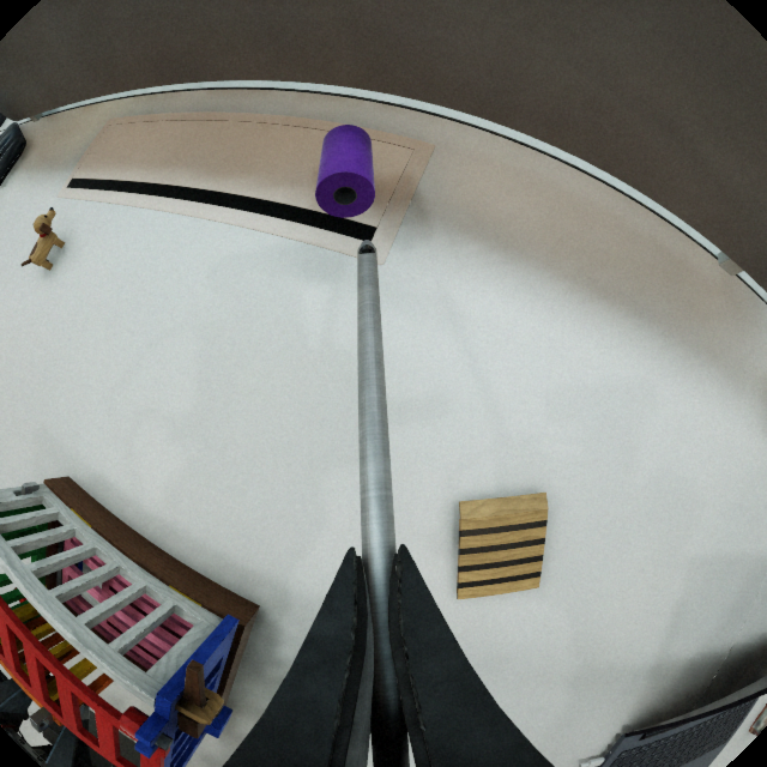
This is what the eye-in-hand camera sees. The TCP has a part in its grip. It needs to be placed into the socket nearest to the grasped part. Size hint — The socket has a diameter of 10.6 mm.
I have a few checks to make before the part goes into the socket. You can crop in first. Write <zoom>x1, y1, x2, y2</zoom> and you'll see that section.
<zoom>290, 160, 460, 330</zoom>
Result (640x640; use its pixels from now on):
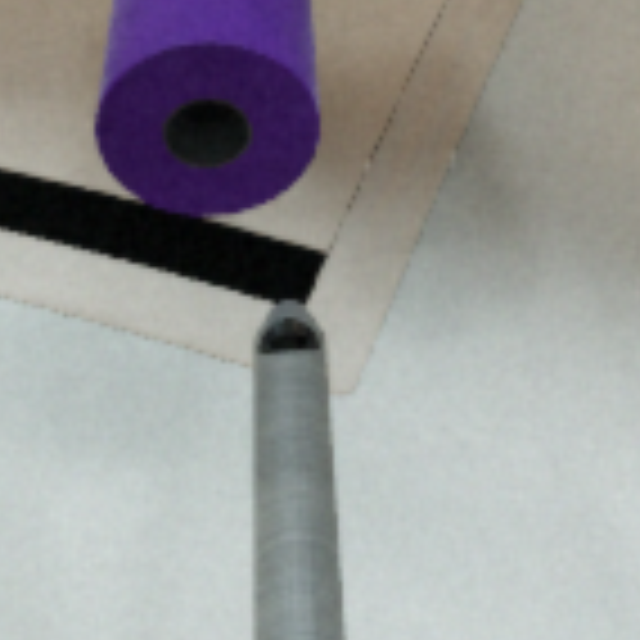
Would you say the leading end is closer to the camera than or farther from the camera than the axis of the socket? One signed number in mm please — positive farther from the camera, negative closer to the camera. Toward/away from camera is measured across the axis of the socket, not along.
1.2
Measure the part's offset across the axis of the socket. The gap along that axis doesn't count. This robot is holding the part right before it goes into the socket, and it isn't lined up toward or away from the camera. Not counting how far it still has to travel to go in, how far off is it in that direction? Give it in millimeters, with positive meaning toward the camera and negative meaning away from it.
-1.2 mm
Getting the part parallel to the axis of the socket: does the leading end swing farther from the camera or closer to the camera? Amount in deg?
closer, 11°
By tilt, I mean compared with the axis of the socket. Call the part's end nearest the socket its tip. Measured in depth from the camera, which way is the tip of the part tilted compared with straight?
Away from the camera
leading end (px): (289, 315)
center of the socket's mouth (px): (207, 133)
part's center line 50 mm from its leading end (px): (299, 629)
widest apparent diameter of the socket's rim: 81 px
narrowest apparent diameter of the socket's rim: 63 px
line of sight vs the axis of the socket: 36°
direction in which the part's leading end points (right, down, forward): [-0.05, -0.82, 0.57]
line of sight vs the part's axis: 33°
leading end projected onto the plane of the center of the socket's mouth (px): (282, 139)
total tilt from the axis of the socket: 11°
